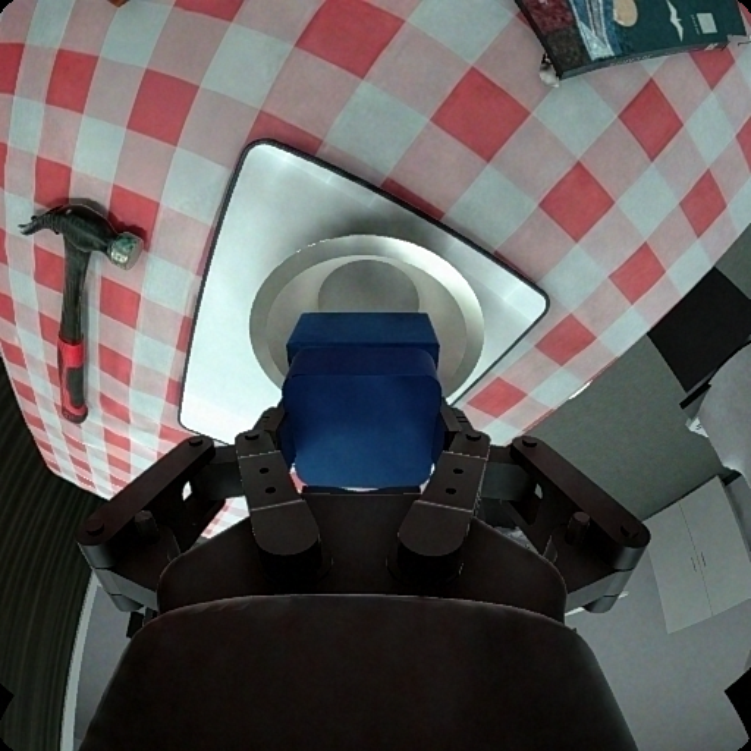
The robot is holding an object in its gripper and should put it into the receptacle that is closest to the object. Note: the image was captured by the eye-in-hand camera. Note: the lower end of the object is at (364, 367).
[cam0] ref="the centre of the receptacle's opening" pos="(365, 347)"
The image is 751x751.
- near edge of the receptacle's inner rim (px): (371, 255)
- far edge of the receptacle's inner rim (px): (361, 411)
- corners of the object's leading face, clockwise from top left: (300, 311), (428, 311), (419, 415), (311, 414)
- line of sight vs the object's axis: 29°
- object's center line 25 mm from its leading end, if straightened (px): (362, 402)
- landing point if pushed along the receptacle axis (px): (366, 346)
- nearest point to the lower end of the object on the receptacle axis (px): (364, 368)
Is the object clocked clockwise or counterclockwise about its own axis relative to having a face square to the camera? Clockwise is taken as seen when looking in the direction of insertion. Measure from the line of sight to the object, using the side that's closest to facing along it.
counterclockwise
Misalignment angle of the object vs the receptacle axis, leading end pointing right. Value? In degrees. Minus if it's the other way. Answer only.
-1
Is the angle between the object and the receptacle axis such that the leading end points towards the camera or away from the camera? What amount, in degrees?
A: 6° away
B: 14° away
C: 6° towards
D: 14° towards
B
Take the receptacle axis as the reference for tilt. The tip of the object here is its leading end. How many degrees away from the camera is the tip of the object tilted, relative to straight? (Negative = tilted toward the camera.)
14°
